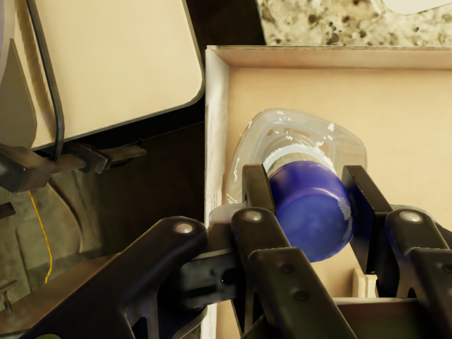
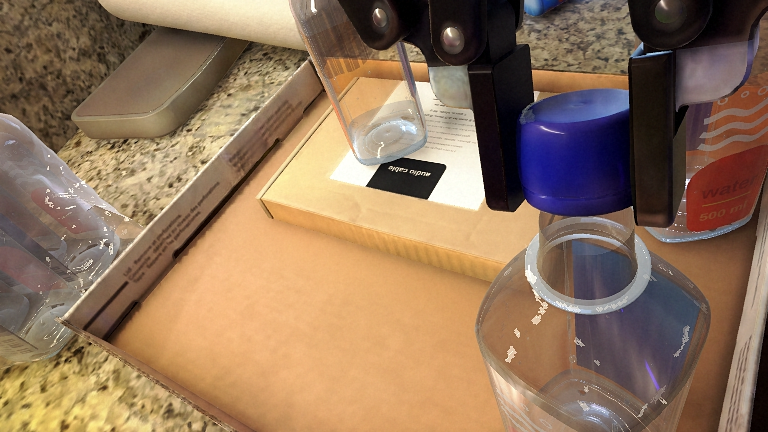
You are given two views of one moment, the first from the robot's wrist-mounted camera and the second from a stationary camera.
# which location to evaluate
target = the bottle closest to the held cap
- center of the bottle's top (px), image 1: (298, 189)
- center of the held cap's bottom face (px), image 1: (300, 197)
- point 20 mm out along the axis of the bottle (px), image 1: (300, 196)
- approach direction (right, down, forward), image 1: [0.12, -0.07, 0.99]
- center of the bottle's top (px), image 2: (585, 218)
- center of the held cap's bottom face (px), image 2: (585, 190)
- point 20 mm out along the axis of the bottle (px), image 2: (584, 162)
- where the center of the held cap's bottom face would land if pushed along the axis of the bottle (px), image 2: (585, 213)
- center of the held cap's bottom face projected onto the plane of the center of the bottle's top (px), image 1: (299, 194)
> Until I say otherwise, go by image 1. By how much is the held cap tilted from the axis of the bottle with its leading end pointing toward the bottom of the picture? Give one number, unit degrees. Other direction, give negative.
-20
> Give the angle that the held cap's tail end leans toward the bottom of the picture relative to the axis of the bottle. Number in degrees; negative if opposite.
20
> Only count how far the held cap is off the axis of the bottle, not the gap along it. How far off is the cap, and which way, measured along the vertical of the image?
1.8 mm toward the bottom
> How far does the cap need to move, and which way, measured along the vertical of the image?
1.8 mm toward the top
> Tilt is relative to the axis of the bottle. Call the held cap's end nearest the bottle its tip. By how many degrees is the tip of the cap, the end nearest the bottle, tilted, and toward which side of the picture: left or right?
9° to the left
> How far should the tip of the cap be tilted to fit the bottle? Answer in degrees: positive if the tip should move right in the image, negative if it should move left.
+9°
